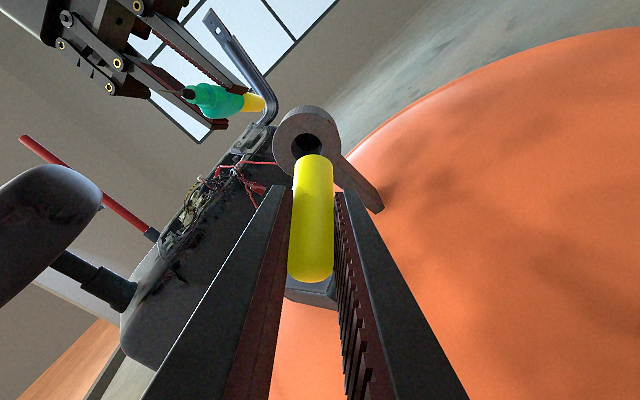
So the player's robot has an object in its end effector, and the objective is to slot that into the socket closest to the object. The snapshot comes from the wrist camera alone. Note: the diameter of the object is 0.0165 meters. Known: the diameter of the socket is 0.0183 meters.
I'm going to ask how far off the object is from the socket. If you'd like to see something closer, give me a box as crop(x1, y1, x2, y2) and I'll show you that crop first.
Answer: crop(230, 100, 460, 330)
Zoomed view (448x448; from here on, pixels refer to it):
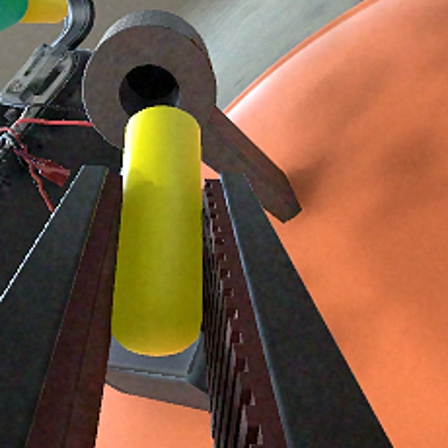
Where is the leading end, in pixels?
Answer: (163, 132)
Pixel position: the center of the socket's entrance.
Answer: (149, 95)
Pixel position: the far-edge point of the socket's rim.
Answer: (147, 124)
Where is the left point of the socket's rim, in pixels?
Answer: (118, 92)
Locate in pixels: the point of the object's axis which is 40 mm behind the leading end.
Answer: (156, 295)
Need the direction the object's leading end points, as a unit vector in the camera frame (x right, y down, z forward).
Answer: [0.01, -0.78, 0.62]
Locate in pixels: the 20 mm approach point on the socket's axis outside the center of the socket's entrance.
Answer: (146, 117)
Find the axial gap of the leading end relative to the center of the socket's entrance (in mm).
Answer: 41.7 mm
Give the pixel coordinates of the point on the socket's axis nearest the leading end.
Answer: (142, 149)
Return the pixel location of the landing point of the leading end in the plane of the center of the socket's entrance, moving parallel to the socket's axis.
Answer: (165, 81)
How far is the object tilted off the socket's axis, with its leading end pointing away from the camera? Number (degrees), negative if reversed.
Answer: -23
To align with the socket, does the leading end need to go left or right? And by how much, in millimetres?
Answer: Left, 4.3 mm
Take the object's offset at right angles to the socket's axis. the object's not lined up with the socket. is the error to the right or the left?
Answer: to the right
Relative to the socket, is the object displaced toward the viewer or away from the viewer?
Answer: Toward the viewer
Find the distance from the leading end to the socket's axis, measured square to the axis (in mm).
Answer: 6.2 mm
